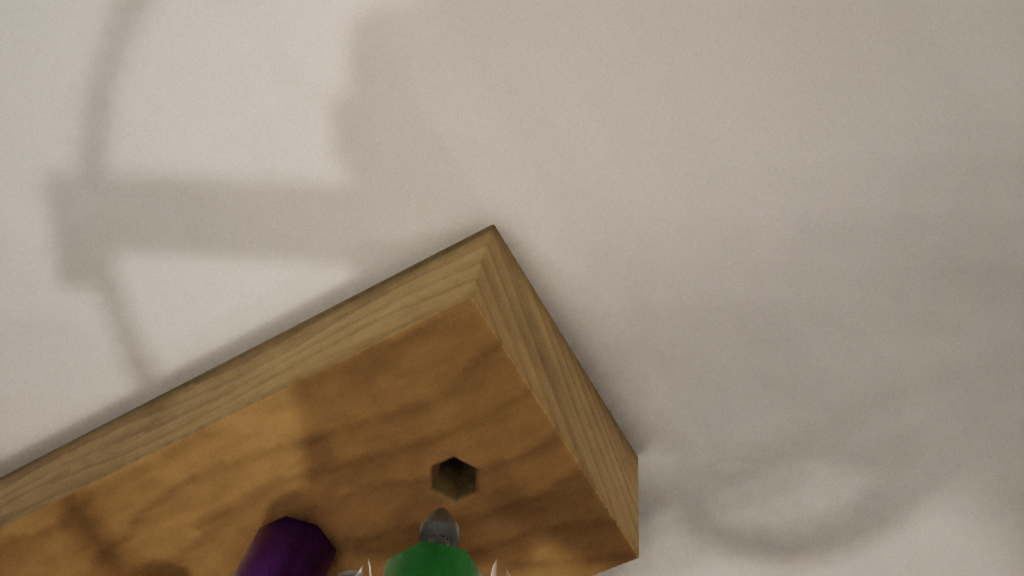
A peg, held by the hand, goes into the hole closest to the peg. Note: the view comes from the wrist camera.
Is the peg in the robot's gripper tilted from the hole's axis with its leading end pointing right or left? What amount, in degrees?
left, 4°

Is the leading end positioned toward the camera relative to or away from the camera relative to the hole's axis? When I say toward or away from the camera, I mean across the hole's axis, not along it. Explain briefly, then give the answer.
Leading end at (441, 513), hole at (454, 479)
Gap along the axis ≈ 11.0 mm
Pushed straight in, it lands at (455, 461)
Its miss has a component of 18.0 px toward the camera
Scale that way ≈ 6.28 px/mm
Offset = 18.0 / 6.28 = 2.9 mm
So: toward

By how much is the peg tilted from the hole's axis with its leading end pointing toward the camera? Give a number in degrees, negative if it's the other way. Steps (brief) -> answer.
If it were straight, the peg would be seen about 38° from end-on
It's seen about 29° from end-on
Its back end leans 38 - 29 = 9° toward the camera, so its leading end points away from the camera
So: -9
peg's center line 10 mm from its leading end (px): (436, 557)
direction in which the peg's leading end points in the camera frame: [0.00, -0.30, 0.95]
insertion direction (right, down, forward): [0.10, -0.42, 0.90]
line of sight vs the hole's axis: 36°
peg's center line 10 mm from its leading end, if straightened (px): (427, 567)
